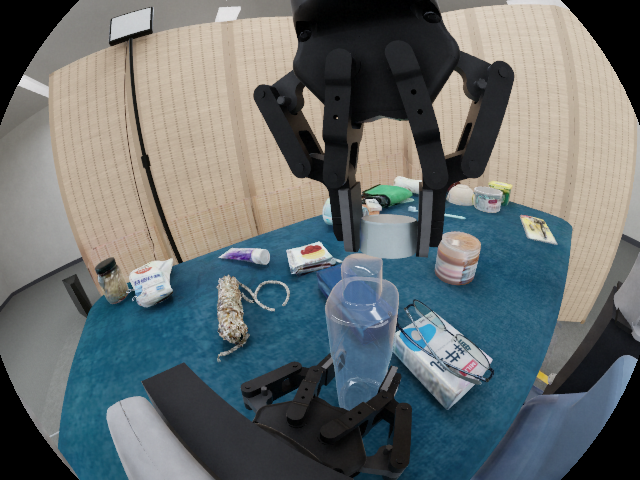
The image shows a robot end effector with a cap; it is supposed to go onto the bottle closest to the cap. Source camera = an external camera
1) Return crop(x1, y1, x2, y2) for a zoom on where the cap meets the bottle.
crop(290, 160, 470, 340)
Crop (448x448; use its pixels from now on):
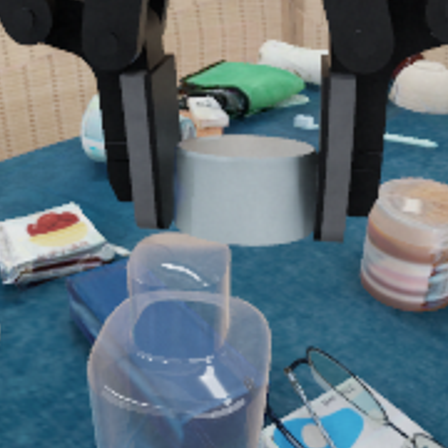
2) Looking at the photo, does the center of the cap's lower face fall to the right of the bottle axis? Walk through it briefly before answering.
Lower end at (243, 221), bottle at (179, 257)
Gap along the axis ≈ 11.1 mm
Pushed straight on, it lands at (243, 261)
Its miss has a component of 64.0 px right
Scale that way ≈ 4.02 px/mm
Offset = 64.0 / 4.02 = 15.9 mm
Answer: Yes
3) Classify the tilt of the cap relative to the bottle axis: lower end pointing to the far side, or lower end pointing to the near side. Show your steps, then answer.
If it were straight, the cap would be seen about 61° from end-on
It's seen about 74° from end-on
Its back end leans 74 - 61 = 13° to the far side, so its lower end points to the near side
Answer: Near side
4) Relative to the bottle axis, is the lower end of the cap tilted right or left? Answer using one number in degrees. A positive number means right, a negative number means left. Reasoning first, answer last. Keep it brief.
Lower end at (243, 221)
10 mm back along its center line: (245, 180)
If it were straight, that would be at (244, 183)
The difference has a component of 1.9 px right
At about 4.3 px/mm, that's 1.9 / 4.3 = 0.4 mm
Its back end leans asin(0.4 / 10) = 2° that way, so its lower end points left
Answer: -2
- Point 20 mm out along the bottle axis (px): (175, 185)
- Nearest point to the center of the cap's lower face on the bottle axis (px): (177, 218)
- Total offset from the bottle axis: 16.1 mm
